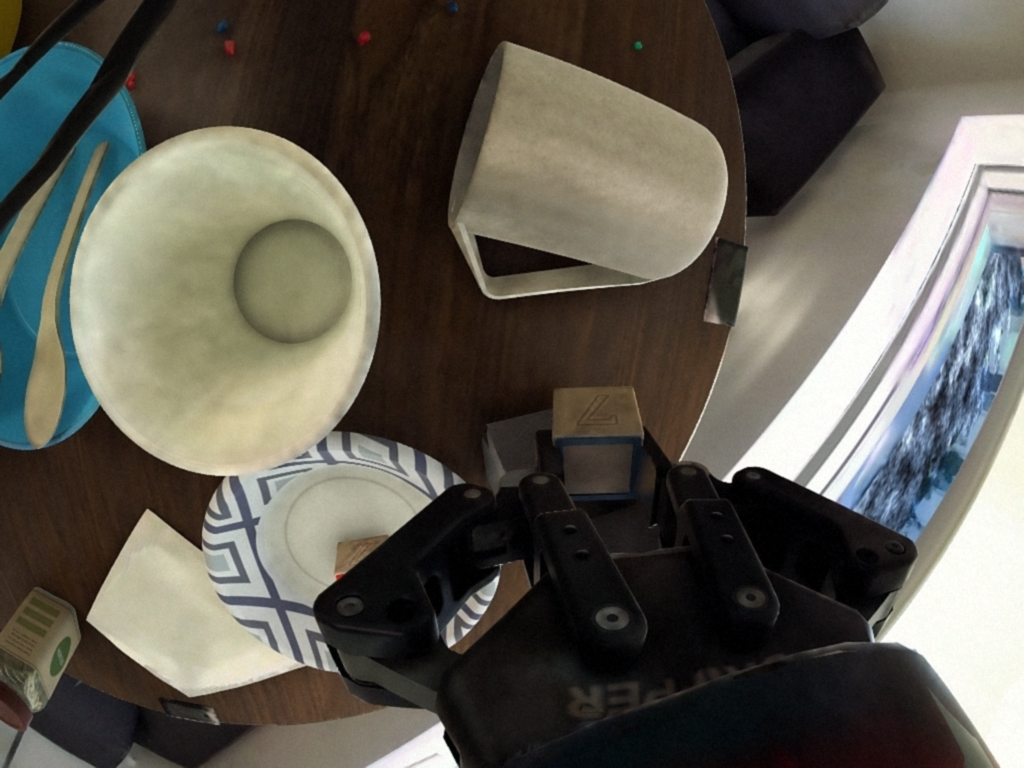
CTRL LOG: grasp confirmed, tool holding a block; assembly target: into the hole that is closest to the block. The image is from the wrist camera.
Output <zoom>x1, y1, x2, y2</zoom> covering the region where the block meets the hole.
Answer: <zoom>520, 370, 760, 610</zoom>
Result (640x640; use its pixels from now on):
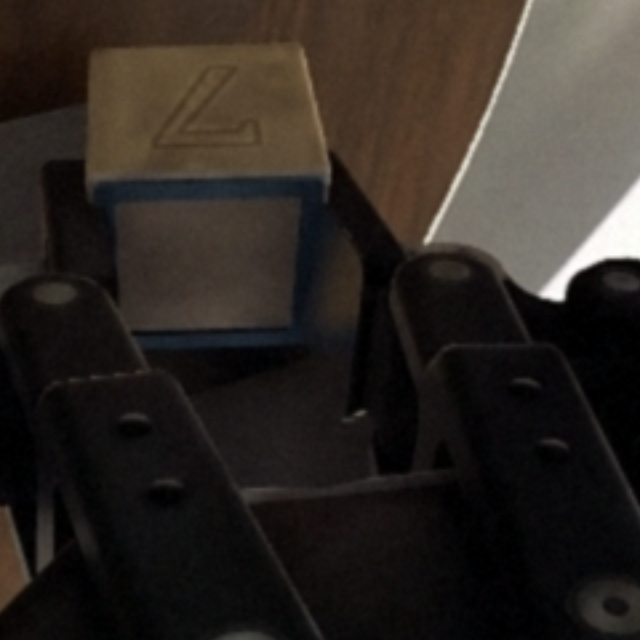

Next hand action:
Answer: Turn the block 21° counterclockwise, as seen from its tail end. Move the block 3 mm left. Then slide it straight in.

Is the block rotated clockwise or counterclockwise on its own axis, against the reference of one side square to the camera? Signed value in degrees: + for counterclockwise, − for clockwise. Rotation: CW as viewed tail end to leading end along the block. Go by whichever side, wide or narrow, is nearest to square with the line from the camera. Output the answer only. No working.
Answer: 5

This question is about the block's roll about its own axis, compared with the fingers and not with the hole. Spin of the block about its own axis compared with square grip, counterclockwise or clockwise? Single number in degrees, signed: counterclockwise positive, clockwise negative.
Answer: -6

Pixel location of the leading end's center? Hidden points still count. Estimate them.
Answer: (199, 277)

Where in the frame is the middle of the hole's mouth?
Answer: (175, 309)

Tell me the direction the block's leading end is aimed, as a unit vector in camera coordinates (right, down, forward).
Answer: [0.08, 0.85, 0.52]

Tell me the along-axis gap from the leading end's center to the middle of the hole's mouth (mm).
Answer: 7 mm

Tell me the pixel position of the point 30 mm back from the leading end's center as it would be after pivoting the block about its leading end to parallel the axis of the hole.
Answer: (205, 109)

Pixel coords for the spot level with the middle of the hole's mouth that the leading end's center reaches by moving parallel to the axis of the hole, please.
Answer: (197, 311)
